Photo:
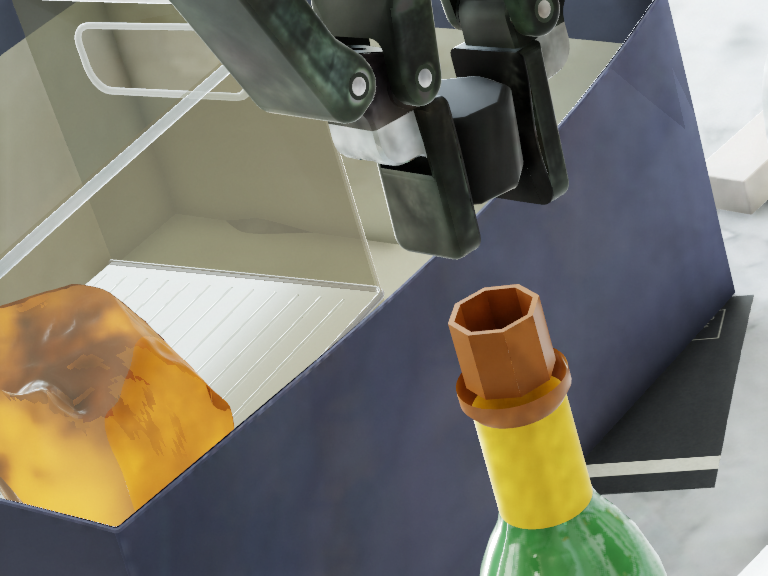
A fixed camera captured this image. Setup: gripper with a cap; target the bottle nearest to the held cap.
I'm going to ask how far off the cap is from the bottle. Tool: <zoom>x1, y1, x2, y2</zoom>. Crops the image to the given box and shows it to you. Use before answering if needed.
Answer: <zoom>270, 30, 630, 390</zoom>
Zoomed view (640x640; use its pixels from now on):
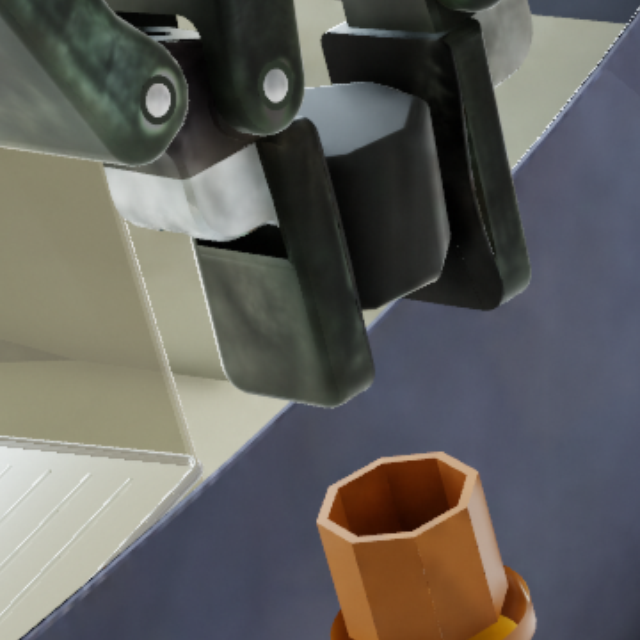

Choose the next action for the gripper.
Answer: Tilt the cap's top 4° left and 3° closer to the camera, pivoting on its lower end. Move the cap 2.0 mm left and 3.8 mm closer to the camera. Then guide it straight on.

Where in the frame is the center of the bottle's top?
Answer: x=397, y=497

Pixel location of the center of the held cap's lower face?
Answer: x=351, y=273

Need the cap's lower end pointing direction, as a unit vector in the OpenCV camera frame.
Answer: [0.18, 0.88, 0.45]

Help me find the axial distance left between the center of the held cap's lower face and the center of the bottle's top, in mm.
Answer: 31.4

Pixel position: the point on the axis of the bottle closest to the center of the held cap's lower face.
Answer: x=340, y=290

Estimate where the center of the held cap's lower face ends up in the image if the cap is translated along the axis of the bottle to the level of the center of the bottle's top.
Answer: x=407, y=479
